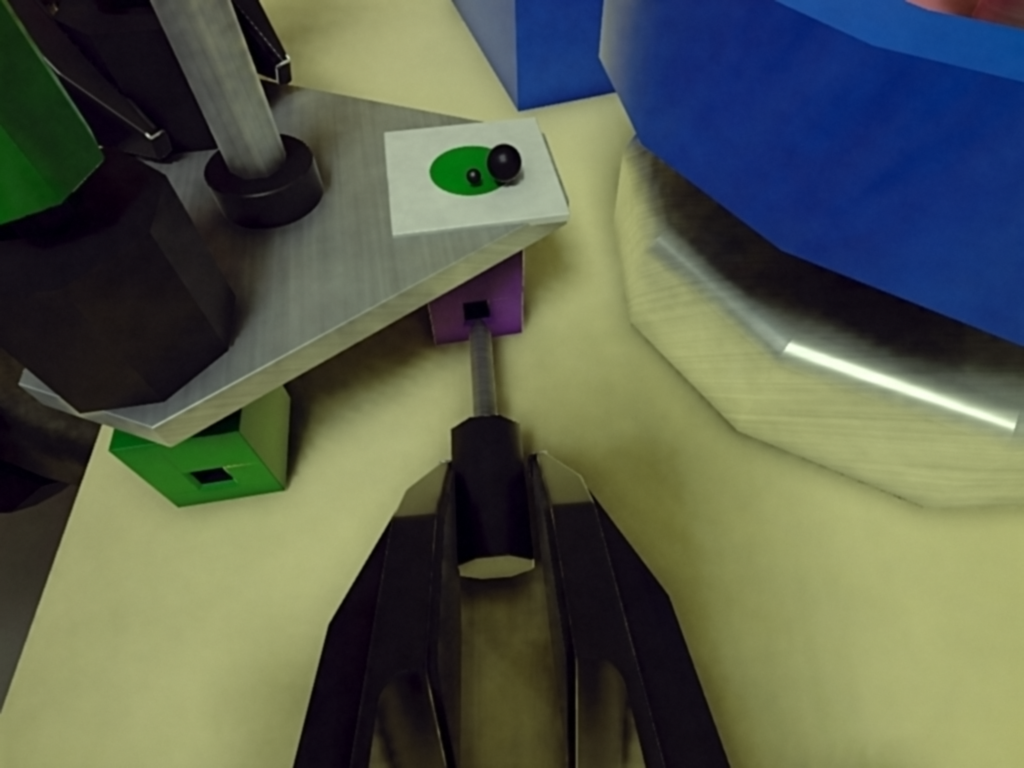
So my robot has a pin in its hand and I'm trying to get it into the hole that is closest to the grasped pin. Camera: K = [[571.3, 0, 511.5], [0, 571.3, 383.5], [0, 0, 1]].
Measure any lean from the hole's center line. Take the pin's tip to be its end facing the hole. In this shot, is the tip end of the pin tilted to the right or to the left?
It's tilted to the right.
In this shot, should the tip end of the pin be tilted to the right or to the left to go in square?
It should be tilted to the left.
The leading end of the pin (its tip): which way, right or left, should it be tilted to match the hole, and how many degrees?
Left, 5°
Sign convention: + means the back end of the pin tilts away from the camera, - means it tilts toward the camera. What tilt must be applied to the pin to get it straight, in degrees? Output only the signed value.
-2
